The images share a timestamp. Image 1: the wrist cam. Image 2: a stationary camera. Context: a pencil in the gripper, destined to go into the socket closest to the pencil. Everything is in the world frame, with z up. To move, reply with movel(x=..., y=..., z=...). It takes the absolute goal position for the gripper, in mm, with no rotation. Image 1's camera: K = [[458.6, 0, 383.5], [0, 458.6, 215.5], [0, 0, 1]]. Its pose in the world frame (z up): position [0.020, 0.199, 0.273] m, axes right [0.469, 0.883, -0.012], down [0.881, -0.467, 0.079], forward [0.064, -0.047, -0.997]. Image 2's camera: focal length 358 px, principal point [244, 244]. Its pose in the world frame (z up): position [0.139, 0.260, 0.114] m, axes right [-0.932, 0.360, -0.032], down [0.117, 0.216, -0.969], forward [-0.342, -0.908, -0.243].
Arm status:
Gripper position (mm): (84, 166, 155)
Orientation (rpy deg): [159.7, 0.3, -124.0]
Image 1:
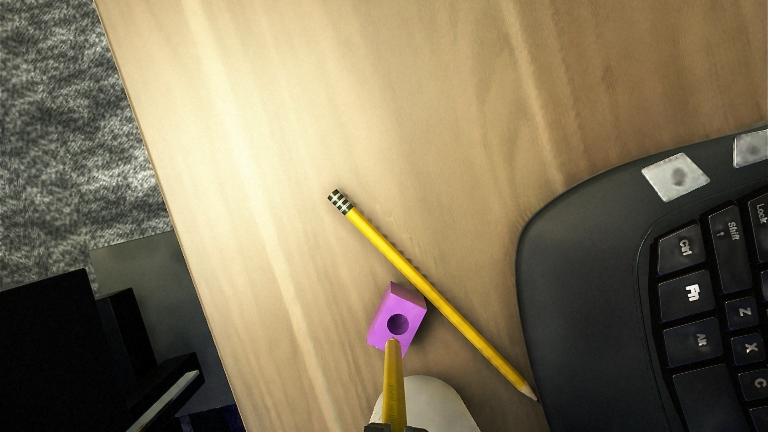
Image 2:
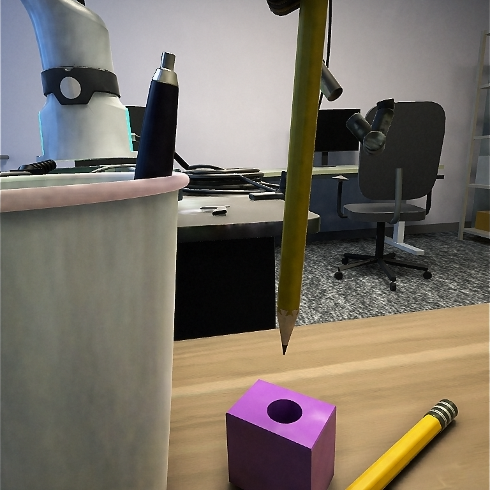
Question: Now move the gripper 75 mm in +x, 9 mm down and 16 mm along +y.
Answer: movel(x=159, y=182, z=146)

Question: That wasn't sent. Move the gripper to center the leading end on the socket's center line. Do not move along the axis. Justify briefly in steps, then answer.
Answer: Now at (84, 166, 155)
Move by (1, 3, 0)
x: 84 + 1 = 85
y: 166 + 3 = 169
z: 155 + 0 = 155
Answer: movel(x=85, y=169, z=155)
